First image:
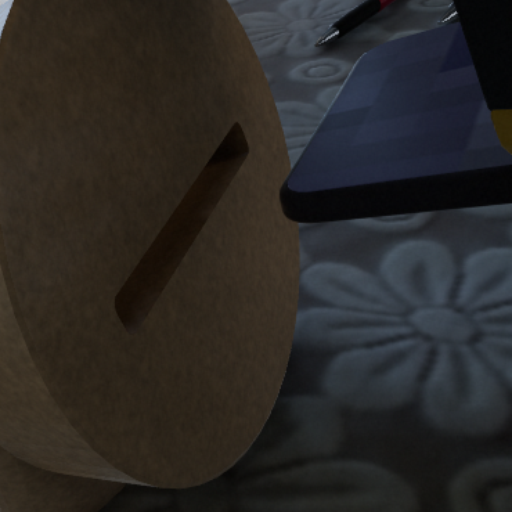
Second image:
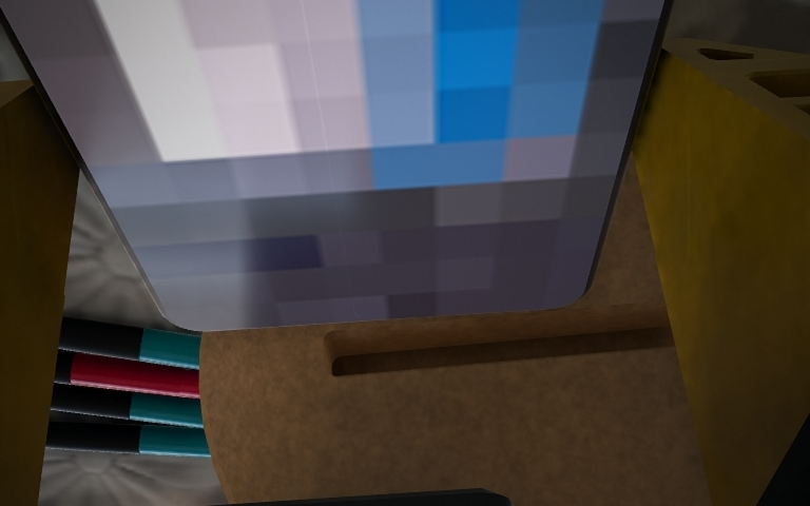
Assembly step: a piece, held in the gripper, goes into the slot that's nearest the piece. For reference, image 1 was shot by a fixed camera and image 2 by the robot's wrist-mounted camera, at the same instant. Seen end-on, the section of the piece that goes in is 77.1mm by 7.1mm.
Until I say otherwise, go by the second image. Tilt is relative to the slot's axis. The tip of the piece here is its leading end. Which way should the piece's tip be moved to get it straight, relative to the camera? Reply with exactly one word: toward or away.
away
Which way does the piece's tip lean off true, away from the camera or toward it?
Toward
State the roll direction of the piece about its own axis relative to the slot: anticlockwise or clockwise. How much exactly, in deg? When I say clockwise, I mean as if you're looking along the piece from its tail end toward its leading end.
clockwise, 1 degree
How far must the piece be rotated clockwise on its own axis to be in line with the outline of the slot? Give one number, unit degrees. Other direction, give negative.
-1
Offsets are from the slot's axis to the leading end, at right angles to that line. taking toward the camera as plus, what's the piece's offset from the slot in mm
+3.8 mm
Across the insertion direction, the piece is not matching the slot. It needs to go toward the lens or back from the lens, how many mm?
Back from the lens, 3.8 mm.
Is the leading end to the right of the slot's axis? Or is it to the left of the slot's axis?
left
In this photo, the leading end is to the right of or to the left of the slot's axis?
left
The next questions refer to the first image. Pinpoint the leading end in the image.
x=322, y=127
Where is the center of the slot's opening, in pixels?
x=190, y=215
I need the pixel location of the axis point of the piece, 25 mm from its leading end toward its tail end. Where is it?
x=454, y=100
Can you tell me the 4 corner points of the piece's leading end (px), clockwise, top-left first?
x=358, y=52, x=361, y=76, x=277, y=220, x=271, y=193
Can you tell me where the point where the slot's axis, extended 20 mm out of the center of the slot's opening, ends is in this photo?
x=273, y=196
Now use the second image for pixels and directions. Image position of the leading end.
x=377, y=308
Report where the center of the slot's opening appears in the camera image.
x=514, y=337
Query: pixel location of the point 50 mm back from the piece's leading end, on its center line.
x=357, y=133
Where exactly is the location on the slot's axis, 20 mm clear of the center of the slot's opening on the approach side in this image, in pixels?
x=521, y=299
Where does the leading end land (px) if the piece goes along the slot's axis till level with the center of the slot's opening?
x=385, y=352
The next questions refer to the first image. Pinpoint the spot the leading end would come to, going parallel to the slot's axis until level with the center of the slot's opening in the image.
x=227, y=156
